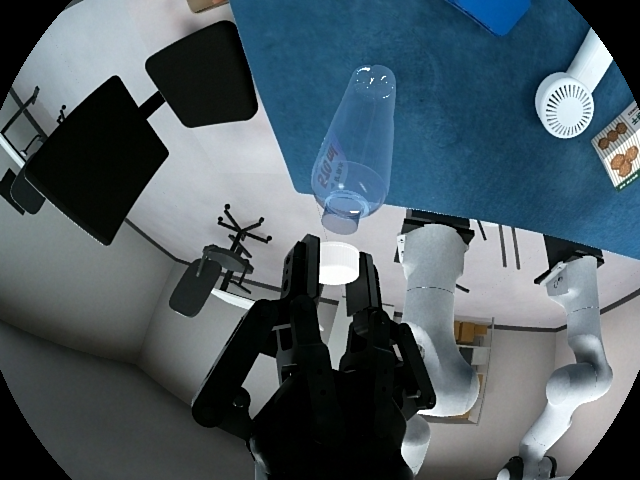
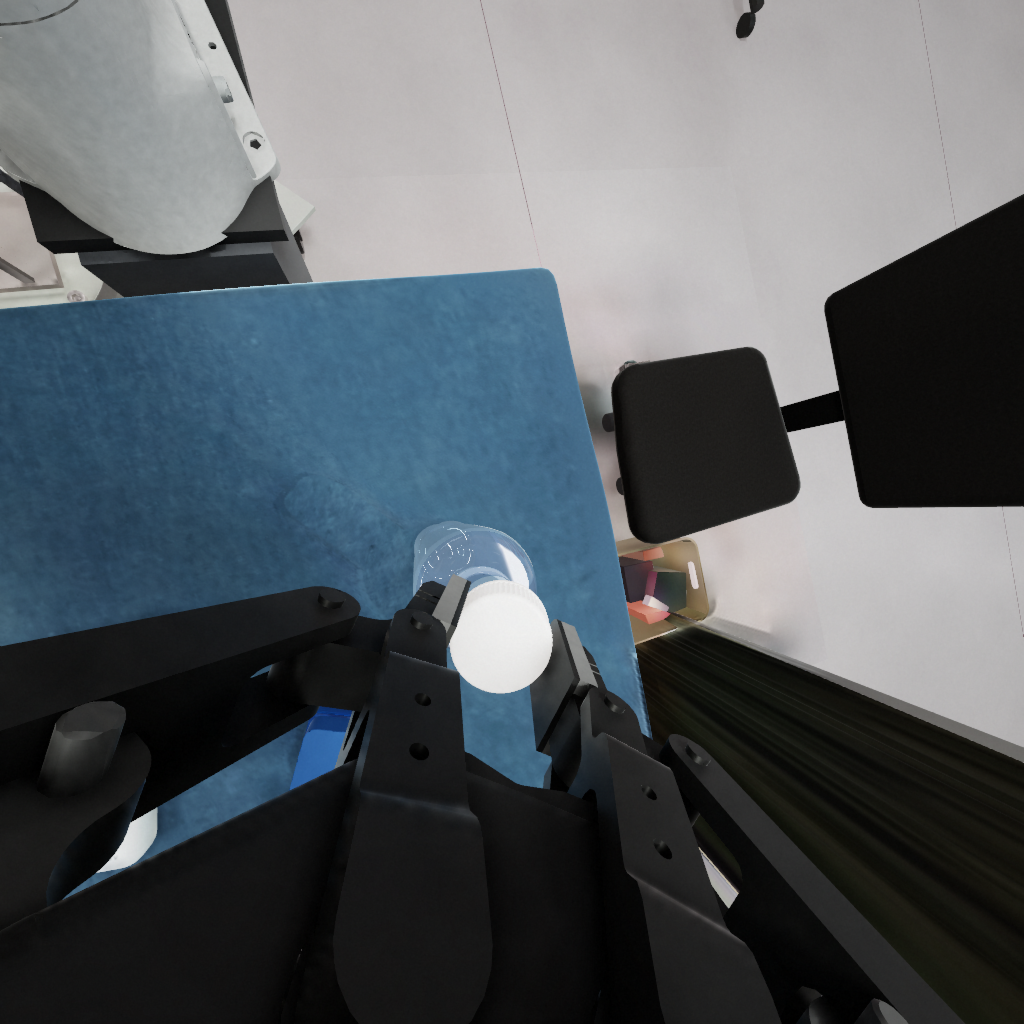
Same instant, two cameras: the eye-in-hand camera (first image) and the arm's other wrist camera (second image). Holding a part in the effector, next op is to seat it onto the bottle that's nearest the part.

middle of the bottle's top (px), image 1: (346, 208)
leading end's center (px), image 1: (333, 254)
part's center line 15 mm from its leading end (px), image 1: (332, 276)
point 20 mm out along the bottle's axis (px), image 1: (339, 233)
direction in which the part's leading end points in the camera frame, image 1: [0.05, -0.87, 0.50]
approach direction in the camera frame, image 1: [0.26, -0.85, 0.45]
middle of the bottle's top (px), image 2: (481, 603)
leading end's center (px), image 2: (500, 627)
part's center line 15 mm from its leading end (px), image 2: (501, 644)
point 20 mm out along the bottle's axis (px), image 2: (490, 616)
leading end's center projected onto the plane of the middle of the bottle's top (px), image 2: (482, 603)
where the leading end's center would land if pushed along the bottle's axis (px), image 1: (345, 208)

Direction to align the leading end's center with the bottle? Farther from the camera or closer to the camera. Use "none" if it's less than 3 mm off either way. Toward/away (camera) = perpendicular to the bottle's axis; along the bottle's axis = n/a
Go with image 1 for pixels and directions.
none

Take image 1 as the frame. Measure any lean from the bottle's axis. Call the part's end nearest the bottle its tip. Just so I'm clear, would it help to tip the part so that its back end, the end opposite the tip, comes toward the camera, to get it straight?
No

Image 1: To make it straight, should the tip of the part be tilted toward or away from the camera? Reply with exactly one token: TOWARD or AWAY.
TOWARD

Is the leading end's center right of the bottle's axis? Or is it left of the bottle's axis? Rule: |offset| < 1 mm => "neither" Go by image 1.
neither

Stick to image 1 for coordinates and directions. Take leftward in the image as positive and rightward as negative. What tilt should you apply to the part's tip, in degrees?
-12°

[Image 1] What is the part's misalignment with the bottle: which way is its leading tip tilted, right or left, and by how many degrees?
Left, 12 degrees
